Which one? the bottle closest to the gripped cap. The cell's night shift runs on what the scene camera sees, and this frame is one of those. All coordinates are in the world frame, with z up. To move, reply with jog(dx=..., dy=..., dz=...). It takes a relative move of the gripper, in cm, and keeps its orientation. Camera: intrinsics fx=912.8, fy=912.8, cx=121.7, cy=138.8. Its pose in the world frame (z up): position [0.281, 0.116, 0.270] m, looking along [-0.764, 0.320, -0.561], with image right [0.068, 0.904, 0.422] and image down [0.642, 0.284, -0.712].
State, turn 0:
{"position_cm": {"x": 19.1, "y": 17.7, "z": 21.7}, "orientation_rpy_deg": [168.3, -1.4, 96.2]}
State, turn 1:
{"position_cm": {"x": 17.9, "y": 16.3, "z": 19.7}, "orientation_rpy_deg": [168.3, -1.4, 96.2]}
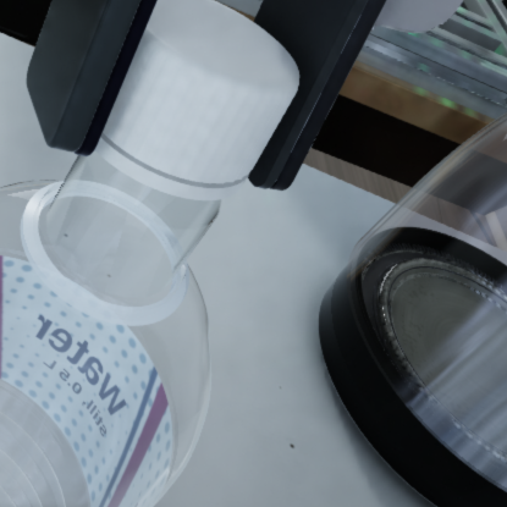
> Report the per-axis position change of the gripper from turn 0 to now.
{"x": -1.2, "y": -1.4, "z": -2.0}
